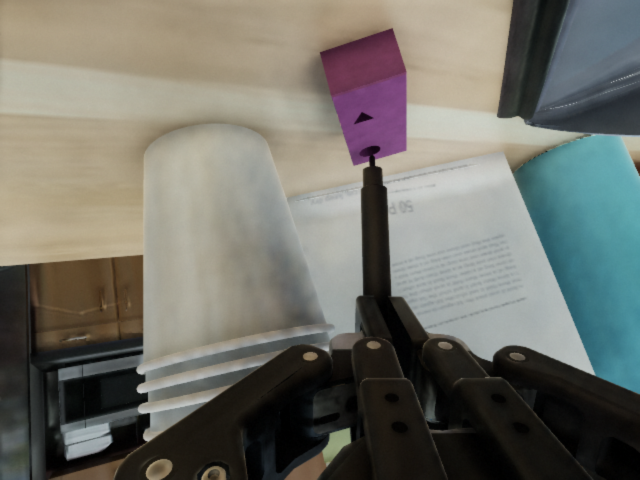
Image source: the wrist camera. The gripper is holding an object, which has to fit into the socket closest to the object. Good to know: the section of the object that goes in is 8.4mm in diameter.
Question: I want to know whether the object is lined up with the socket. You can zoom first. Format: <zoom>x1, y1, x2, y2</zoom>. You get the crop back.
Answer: <zoom>340, 120, 440, 220</zoom>
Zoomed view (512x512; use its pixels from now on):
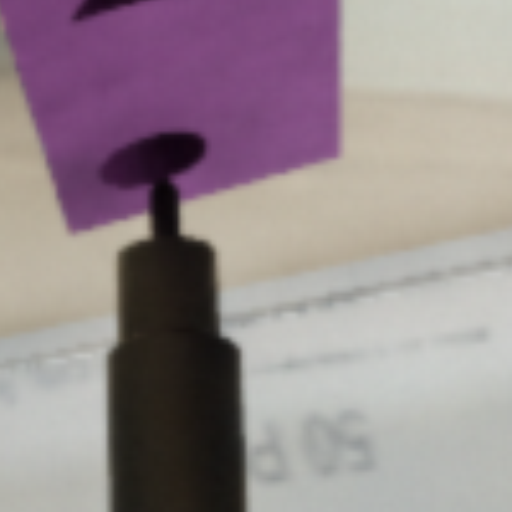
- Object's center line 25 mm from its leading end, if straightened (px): (239, 454)
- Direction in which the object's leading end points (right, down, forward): [0.00, -0.97, 0.25]
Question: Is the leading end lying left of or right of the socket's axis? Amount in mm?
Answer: 0 mm
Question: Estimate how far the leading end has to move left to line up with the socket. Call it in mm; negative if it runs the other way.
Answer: 0
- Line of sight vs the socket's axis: 65.4°
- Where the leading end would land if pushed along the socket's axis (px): (155, 149)
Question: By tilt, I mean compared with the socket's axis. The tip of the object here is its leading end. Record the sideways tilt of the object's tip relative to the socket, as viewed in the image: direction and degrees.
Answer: Right, 12.2°
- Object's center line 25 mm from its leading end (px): (173, 462)
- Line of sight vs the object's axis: 64.3°
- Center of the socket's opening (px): (153, 160)
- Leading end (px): (163, 180)
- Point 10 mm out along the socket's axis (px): (182, 265)
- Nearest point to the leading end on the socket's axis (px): (161, 190)
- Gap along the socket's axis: 3 mm
